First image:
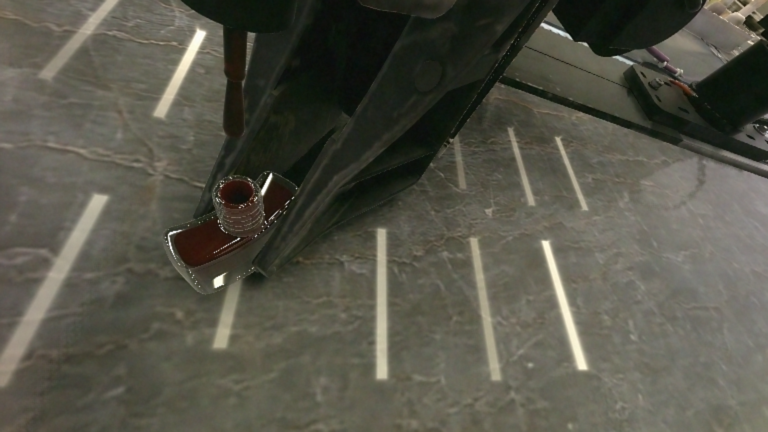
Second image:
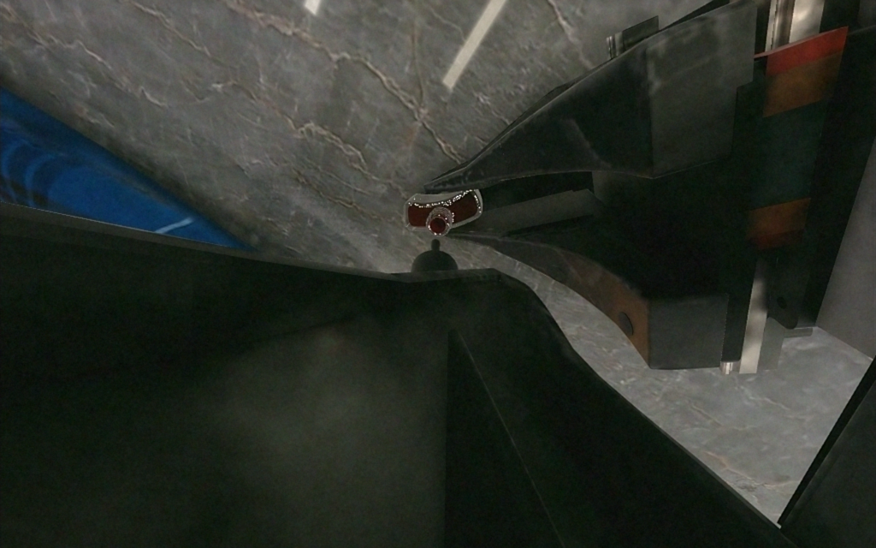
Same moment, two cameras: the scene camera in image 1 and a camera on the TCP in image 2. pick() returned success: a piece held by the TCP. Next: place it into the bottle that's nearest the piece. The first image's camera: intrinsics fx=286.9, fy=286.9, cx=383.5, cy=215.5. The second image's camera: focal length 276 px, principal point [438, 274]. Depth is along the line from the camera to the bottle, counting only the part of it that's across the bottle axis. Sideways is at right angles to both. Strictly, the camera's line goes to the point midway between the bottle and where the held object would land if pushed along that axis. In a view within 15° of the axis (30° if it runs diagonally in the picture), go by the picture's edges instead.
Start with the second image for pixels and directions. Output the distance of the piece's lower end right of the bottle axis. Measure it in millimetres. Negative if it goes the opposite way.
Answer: +1.6

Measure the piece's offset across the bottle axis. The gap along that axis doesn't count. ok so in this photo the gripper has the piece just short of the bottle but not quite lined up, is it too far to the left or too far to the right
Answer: too far to the right

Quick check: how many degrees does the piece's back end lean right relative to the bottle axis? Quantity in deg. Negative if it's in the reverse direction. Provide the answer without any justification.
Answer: +7

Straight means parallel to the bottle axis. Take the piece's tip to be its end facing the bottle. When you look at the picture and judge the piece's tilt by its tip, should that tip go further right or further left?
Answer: The tip should go further right.

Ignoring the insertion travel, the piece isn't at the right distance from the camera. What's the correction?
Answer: Move it farther from the camera.

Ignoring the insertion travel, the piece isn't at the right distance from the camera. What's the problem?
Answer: It's too close to the camera.
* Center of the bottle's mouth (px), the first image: [236, 192]
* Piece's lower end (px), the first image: [233, 132]
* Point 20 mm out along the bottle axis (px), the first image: [225, 138]
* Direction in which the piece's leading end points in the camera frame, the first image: [-0.41, 0.50, 0.76]
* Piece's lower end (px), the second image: [435, 242]
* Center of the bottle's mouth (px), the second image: [437, 225]
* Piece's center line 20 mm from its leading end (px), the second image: [434, 264]
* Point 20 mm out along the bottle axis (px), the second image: [431, 241]
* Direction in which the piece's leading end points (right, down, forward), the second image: [0.01, -0.48, 0.88]
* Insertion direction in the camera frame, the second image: [0.13, -0.47, 0.87]
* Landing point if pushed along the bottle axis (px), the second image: [441, 225]
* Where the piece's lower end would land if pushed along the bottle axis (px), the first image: [243, 189]
